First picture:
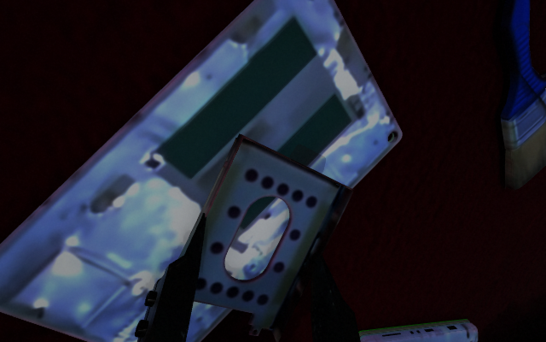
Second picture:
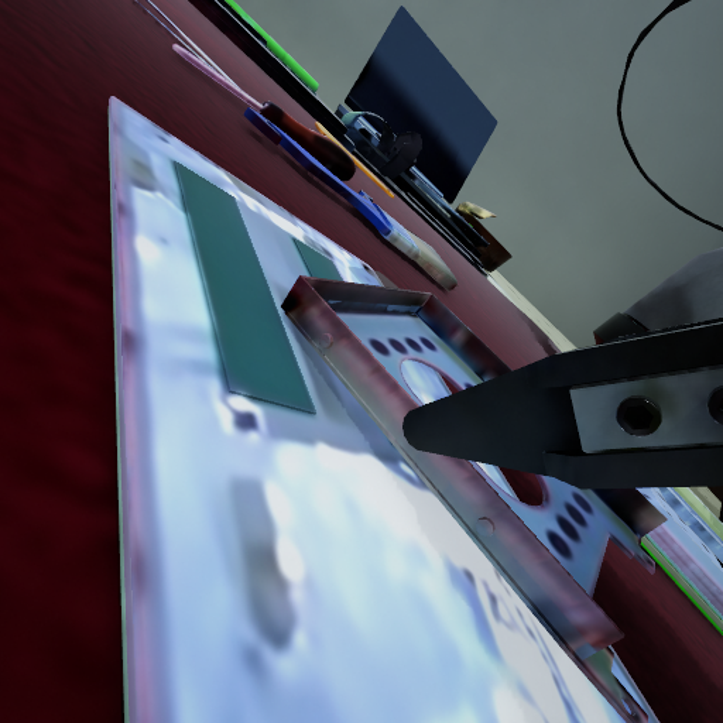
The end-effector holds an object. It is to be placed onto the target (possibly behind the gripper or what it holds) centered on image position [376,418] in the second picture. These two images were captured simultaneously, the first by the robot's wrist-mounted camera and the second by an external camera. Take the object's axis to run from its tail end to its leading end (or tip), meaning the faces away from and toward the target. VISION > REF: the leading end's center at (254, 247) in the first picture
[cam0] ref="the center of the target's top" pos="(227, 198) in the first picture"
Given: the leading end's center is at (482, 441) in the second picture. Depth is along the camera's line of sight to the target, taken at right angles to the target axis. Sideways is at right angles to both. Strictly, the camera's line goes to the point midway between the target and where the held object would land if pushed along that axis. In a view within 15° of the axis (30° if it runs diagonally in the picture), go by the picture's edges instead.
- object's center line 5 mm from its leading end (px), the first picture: (256, 251)
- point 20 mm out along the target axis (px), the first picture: (237, 216)
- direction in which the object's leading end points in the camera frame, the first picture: [-0.31, -0.21, 0.93]
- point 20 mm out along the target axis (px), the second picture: (435, 366)
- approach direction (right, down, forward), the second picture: [-0.67, 0.65, 0.37]
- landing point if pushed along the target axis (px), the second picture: (453, 463)
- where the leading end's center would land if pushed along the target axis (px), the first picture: (248, 236)
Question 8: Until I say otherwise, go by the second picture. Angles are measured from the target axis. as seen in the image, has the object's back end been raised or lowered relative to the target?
it's been raised.
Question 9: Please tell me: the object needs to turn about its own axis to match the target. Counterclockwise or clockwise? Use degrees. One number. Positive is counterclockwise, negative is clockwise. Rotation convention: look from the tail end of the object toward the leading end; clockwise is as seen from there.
-20
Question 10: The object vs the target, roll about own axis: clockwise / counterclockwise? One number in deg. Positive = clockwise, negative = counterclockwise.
-20
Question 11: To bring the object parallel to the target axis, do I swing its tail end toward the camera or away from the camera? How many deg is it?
6 degrees away
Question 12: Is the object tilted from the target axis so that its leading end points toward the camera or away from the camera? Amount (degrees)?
6 degrees away
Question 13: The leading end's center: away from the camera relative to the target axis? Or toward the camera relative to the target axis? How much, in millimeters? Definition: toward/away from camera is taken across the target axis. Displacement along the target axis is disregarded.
20.7 mm away
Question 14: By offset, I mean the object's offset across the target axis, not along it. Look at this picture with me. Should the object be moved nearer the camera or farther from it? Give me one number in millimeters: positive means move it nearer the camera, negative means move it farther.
+20.7 mm
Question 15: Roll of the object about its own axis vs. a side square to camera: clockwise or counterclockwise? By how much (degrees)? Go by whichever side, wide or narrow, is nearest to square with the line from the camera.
5 degrees clockwise
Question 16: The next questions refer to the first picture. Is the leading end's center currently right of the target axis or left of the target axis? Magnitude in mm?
0.4 mm right
